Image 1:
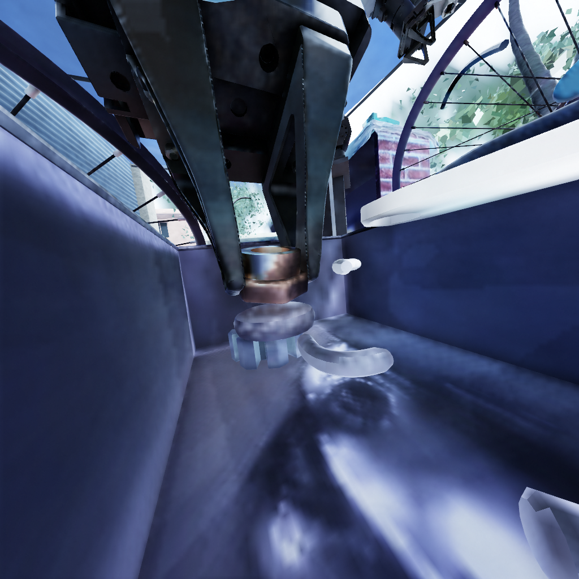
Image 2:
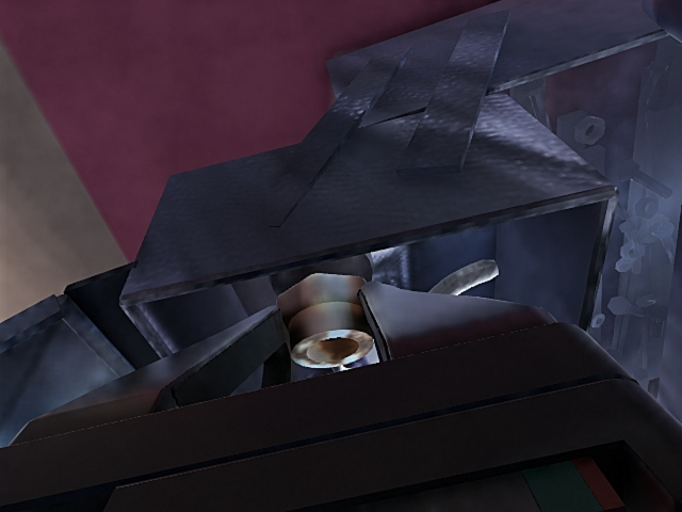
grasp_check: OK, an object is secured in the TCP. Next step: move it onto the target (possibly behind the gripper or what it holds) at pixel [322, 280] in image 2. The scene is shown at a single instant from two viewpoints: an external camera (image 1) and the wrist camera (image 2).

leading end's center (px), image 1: x=271, y=291
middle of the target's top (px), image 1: x=274, y=308
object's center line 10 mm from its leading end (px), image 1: x=270, y=266
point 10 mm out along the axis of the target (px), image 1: x=271, y=283
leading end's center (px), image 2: x=324, y=298
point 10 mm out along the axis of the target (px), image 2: x=325, y=304
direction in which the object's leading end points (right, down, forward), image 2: [-0.16, -0.79, 0.59]
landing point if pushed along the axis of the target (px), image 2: x=322, y=281
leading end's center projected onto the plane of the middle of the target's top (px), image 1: x=274, y=308
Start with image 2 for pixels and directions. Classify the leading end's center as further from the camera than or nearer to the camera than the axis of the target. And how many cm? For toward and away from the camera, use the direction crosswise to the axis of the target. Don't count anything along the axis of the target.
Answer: 0.04 cm further
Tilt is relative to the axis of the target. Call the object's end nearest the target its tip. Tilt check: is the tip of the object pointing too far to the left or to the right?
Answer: left
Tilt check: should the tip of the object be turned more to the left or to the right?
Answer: right
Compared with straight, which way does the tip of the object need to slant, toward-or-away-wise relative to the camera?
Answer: Away from the camera
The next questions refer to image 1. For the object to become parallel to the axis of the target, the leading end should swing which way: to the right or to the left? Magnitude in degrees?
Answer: 4° right
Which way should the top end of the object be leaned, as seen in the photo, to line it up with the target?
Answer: Left
